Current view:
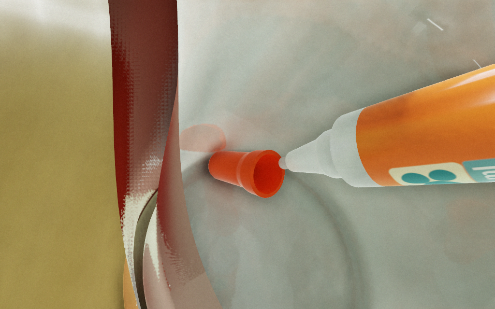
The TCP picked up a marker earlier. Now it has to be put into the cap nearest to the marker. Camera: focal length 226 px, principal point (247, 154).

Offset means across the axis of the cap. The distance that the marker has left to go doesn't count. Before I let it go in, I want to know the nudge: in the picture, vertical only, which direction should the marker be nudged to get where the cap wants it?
Down
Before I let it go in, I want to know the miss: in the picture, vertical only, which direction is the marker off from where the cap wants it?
Up
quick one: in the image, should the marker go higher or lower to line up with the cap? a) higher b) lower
b
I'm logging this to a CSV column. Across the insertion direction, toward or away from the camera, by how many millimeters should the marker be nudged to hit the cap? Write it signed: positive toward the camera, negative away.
2.4
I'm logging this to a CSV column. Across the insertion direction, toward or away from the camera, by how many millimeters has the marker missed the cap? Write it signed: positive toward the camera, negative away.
-2.4
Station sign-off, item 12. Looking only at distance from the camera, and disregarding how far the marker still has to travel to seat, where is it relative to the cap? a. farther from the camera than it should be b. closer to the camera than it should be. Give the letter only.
a
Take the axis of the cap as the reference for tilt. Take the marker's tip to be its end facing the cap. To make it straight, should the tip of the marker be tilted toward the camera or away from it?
The tip should be tilted 9° toward the camera.
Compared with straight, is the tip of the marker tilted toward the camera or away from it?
The tip is tilted 9° away from the camera.
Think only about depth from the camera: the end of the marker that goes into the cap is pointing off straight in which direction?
Away from the camera
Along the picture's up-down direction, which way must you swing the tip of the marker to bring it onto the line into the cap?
Upward
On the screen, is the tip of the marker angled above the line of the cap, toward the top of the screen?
No
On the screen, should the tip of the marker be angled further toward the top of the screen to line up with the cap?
Yes
